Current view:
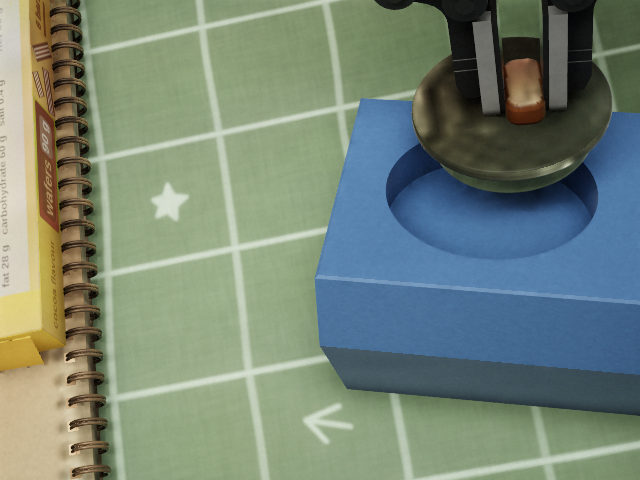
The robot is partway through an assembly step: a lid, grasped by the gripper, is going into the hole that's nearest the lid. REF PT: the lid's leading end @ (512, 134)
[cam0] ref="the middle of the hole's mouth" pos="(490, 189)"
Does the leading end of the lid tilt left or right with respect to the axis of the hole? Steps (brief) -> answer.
Leading end at (512, 134)
20 mm back along its center line: (509, 86)
If it were straight, that would be at (516, 79)
The difference has a component of 6.5 px left
At about 3.43 px/mm, that's 6.5 / 3.43 = 1.9 mm
Its rear end leans asin(1.9 / 20) = 5° that way, so its leading end points right
Answer: Right

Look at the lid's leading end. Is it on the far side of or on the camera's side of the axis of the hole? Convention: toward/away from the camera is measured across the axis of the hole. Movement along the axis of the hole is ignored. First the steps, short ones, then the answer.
Leading end at (512, 134), hole at (490, 189)
Gap along the axis ≈ 7.3 mm
Pushed straight in, it lands at (510, 153)
Its miss has a component of 36.7 px away from the camera
Scale that way ≈ 2.0 px/mm
Offset = 36.7 / 2.0 = 18.4 mm
Answer: Far side

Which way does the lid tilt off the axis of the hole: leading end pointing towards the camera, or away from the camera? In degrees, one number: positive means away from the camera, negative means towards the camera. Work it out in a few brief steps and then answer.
If it were straight, the lid would be seen about 54° from end-on
It's seen about 45° from end-on
Its rear end leans 54 - 45 = 9° towards the camera, so its leading end points away from the camera
Answer: 9
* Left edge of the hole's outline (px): (386, 182)
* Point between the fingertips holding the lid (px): (522, 74)
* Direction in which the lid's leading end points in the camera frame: [0.17, 0.64, 0.75]
